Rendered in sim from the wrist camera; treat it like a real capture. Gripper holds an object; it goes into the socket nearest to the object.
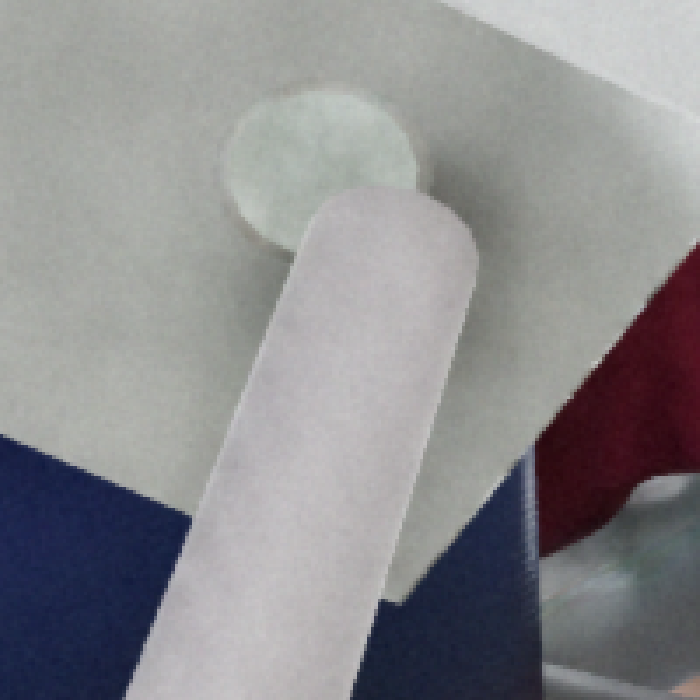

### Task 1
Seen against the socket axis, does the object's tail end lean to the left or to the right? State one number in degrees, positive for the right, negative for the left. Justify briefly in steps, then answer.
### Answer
Leading end at (391, 253)
30 mm back along its center line: (307, 497)
If it were straight, that would be at (364, 467)
The difference has a component of 51.5 px to the left
At about 12.51 px/mm, that's 51.5 / 12.51 = 4.1 mm
Its tail end leans asin(4.1 / 30) = 8° that way, so its leading end points to the right
=> -8

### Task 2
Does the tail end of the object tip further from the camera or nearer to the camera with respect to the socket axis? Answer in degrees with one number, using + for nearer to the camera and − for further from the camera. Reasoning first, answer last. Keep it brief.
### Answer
If it were straight, the object would be seen about 34° from end-on
It's seen about 43° from end-on
Its tail end leans 43 - 34 = 9° further from the camera, so its leading end points nearer to the camera
=> -9

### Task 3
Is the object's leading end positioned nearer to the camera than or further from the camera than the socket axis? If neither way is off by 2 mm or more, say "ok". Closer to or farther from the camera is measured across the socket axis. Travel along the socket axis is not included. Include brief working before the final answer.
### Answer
Leading end at (391, 253), socket at (322, 176)
Gap along the axis ≈ 4.4 mm
Pushed straight in, it lands at (394, 226)
Its miss has a component of 41.6 px further from the camera
Scale that way ≈ 9.37 px/mm
Offset = 41.6 / 9.37 = 4.4 mm
=> further

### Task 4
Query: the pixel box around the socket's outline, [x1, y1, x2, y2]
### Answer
[229, 92, 417, 254]

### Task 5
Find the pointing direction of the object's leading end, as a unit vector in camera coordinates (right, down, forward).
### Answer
[0.34, -0.77, 0.54]
